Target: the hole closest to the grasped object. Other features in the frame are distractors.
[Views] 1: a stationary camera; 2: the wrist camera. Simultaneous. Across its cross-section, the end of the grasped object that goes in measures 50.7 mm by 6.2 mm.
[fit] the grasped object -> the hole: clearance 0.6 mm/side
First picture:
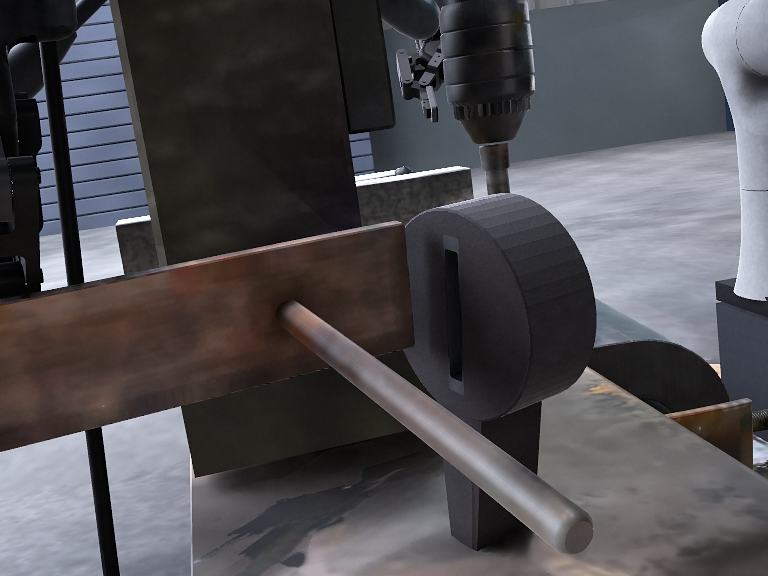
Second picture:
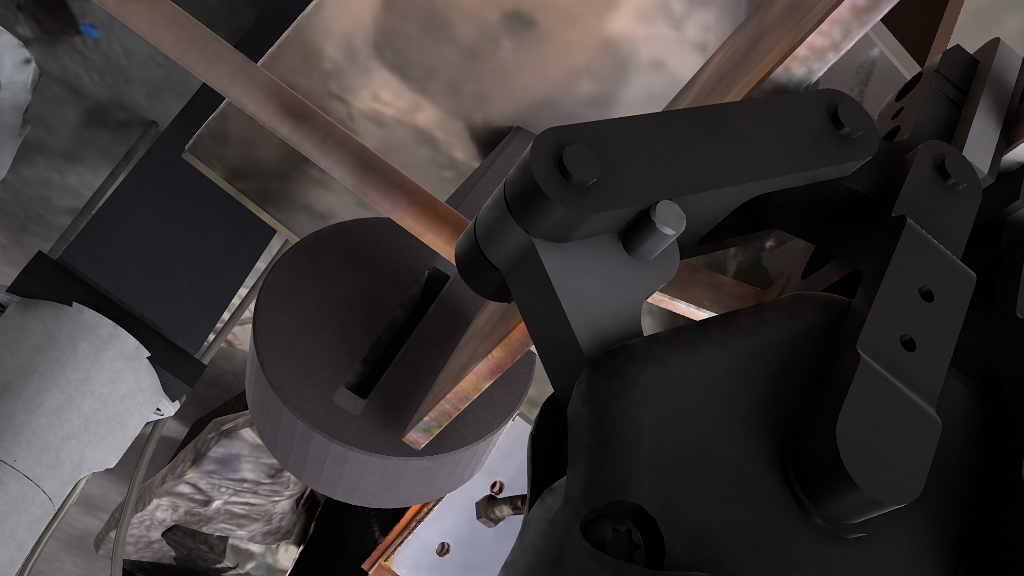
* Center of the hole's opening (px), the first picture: (453, 316)
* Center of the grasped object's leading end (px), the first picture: (407, 284)
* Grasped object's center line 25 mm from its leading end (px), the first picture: (349, 297)
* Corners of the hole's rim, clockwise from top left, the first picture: (444, 248), (457, 252), (462, 382), (450, 376)
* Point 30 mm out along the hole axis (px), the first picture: (390, 336)
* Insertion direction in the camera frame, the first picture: [0.80, -0.23, 0.55]
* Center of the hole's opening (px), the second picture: (400, 328)
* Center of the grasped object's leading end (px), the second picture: (449, 377)
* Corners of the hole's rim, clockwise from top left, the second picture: (431, 264), (452, 276), (365, 400), (342, 387)
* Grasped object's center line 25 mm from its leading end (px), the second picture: (486, 338)
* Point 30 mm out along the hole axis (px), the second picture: (420, 268)
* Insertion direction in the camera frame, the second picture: [-0.27, 0.56, 0.78]
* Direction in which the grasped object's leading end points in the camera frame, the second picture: [-0.43, 0.48, 0.76]
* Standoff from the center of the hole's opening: 5.7 mm
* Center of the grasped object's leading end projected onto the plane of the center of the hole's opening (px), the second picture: (445, 387)
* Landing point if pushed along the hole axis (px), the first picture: (419, 280)

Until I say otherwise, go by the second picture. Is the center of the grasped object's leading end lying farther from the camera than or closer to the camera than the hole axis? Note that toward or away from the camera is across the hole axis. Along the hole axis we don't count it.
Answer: Closer

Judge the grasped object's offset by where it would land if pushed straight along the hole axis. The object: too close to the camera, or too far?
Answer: Too close

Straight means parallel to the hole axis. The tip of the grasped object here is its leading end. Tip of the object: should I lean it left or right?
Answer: Right.

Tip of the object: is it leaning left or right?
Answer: Left.

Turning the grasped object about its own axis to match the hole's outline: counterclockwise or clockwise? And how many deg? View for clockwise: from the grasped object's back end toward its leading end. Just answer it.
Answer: 1.1 deg clockwise

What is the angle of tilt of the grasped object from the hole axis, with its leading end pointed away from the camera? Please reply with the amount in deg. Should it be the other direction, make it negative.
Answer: 0.7
